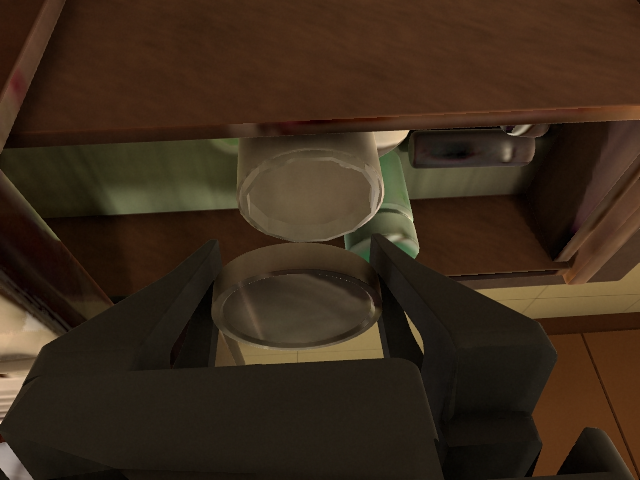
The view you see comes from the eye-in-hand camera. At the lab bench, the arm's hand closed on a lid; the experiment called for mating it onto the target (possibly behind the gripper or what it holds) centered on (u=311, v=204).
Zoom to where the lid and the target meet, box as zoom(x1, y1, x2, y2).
zoom(160, 50, 440, 330)
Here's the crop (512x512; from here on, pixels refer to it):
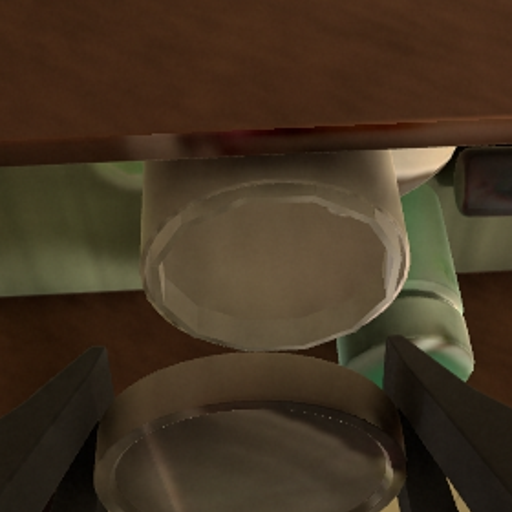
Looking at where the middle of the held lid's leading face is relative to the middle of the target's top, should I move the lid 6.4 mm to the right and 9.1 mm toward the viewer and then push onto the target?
No. Swing the lid's rear end 3° away from the viewer, pivoting on its leading end. Then make that move, and guide it straight on.
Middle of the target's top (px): [276, 283]
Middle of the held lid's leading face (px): [250, 440]
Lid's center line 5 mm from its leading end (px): [251, 465]
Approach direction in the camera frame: [-0.07, -0.83, 0.56]
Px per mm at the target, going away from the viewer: 3.3
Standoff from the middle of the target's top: 27.6 mm
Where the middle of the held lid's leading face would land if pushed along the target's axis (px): [244, 314]
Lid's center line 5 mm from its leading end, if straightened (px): [252, 466]
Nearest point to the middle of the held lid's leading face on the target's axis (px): [286, 412]
